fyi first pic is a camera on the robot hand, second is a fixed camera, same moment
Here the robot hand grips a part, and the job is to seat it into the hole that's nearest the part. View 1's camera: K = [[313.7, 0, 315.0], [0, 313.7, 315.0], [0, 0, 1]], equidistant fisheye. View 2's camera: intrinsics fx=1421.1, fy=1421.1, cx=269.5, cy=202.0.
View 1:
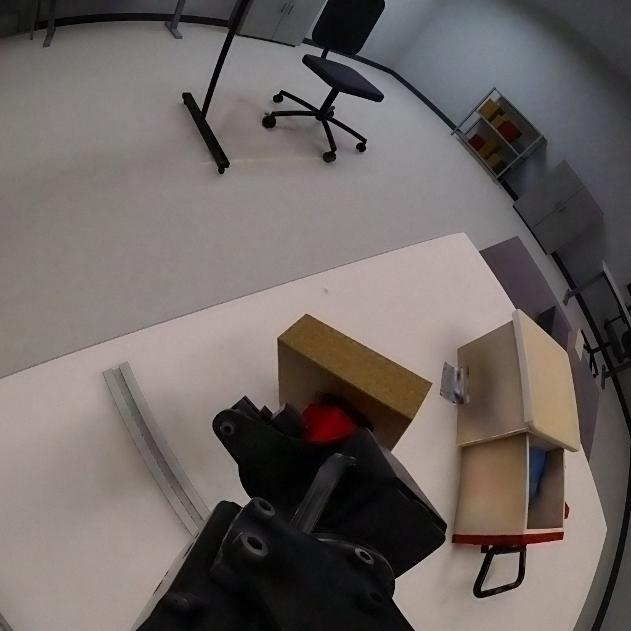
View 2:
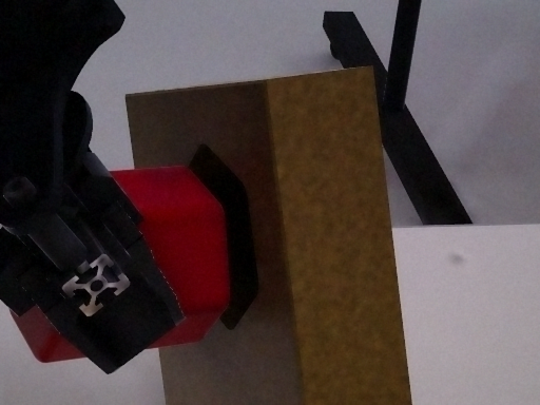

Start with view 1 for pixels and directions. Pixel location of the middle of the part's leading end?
(334, 427)

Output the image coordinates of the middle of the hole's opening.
(341, 418)

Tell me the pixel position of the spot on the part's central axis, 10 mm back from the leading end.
(325, 438)

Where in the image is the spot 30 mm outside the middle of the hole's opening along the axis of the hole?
(311, 455)

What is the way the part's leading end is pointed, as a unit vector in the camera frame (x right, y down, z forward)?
[0.56, -0.47, 0.68]

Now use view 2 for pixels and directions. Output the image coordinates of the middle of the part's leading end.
(196, 253)

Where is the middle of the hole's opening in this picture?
(216, 236)

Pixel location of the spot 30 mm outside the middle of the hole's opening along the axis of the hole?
(101, 257)

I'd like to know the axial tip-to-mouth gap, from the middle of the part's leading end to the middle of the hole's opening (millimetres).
6 mm

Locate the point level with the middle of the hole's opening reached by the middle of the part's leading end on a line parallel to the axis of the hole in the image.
(217, 249)

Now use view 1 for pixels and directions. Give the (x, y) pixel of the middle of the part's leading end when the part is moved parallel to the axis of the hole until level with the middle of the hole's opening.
(340, 420)

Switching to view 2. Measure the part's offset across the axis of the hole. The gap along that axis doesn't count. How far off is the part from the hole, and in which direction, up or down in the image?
3 mm down

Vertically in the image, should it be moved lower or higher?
Higher

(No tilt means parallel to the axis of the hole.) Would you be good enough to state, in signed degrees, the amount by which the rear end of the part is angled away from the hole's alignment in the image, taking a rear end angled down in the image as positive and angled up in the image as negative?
-4.1°

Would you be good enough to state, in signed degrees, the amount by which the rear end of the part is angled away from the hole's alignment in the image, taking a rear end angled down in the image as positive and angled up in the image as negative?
-4.1°

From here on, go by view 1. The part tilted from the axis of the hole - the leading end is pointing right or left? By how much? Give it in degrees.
left, 0.9°
